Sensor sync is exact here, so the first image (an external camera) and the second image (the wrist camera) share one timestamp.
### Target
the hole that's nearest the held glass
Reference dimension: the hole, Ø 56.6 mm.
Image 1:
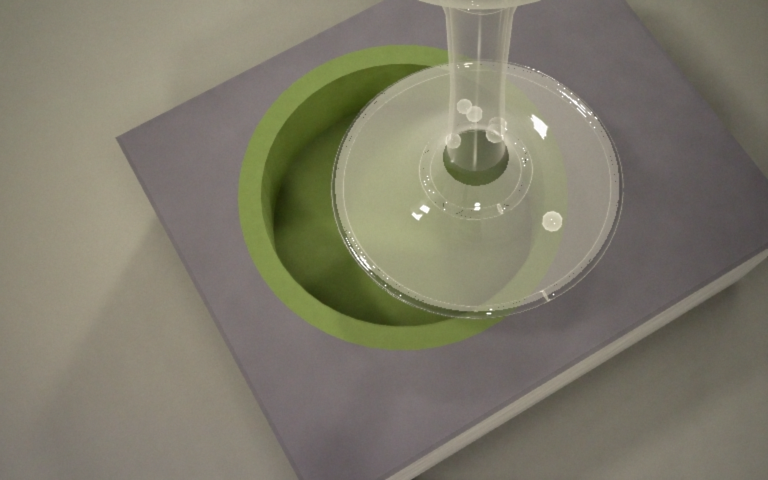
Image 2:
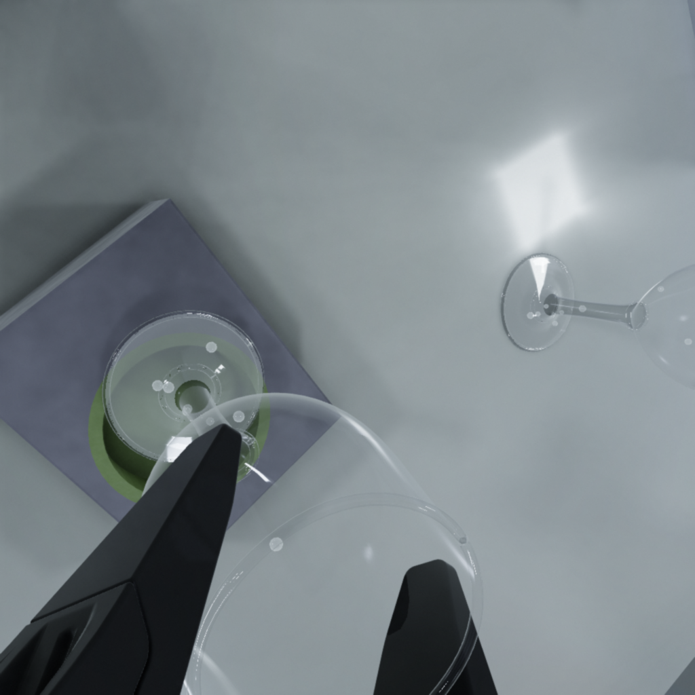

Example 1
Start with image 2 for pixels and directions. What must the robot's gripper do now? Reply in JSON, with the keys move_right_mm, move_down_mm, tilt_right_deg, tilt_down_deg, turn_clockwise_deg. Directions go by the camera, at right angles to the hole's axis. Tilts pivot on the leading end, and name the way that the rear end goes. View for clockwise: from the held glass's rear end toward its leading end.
{"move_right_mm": 0.5, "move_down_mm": 14.4, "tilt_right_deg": 4, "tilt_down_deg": -5, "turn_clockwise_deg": 0}
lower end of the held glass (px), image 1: (476, 184)
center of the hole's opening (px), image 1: (402, 188)
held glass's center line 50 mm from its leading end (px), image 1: (476, 25)
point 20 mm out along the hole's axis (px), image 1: (402, 145)
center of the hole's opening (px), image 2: (185, 422)
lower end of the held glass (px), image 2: (185, 386)
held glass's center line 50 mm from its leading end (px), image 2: (221, 439)
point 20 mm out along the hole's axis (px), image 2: (201, 438)
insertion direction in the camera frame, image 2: [-0.48, -0.16, 0.86]
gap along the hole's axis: 4.7 mm
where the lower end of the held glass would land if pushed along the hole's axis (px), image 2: (182, 384)
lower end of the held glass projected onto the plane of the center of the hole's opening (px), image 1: (474, 193)
